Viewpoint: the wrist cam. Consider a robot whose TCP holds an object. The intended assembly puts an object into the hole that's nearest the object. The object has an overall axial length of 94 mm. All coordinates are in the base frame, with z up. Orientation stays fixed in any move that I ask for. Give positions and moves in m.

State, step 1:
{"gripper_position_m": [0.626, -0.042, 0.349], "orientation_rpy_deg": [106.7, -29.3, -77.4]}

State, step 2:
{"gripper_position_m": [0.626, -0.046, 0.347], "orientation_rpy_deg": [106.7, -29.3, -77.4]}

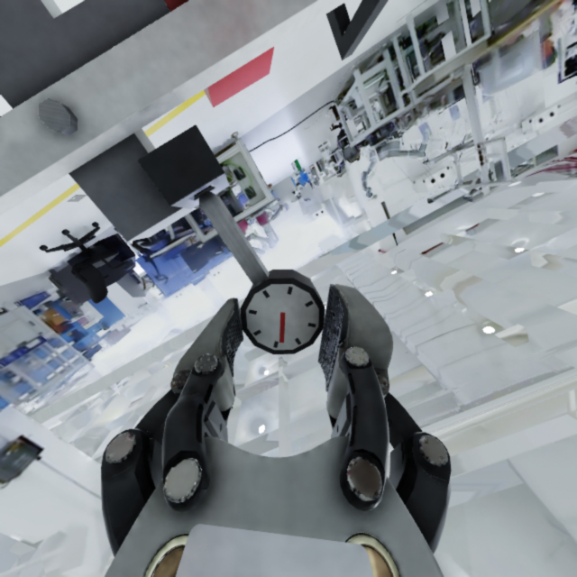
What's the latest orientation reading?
[106.7, -29.3, -77.4]

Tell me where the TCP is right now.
[0.626, -0.046, 0.347]
